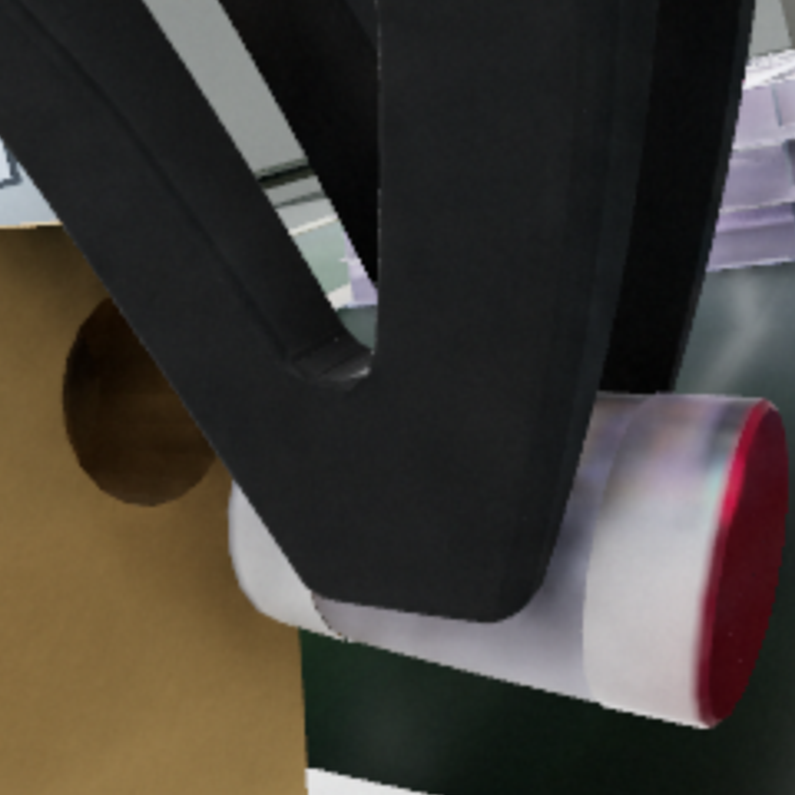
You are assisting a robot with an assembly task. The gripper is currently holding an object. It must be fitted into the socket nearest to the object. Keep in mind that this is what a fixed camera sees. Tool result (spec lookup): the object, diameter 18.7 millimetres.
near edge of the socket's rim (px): [62, 386]
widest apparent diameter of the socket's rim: 223 px
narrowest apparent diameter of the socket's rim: 169 px
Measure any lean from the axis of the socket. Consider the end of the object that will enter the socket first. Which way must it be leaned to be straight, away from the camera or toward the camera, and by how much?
Away from the camera, 3°
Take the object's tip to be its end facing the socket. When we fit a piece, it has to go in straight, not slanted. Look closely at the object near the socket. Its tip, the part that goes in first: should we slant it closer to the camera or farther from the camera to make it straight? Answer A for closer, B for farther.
B
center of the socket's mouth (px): [153, 395]
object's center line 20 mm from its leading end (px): [549, 537]
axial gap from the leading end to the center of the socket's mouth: 17.2 mm
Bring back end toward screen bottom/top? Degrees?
Toward screen top, 4°
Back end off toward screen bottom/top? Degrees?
Toward screen bottom, 4°
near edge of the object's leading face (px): [223, 499]
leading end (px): [307, 497]
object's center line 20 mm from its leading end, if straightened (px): [545, 514]
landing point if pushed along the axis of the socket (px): [158, 482]
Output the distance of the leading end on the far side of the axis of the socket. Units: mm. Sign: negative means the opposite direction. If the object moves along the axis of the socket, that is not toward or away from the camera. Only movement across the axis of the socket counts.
1.2
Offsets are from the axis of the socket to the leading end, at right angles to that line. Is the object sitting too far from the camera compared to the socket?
Yes
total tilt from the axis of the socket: 5°
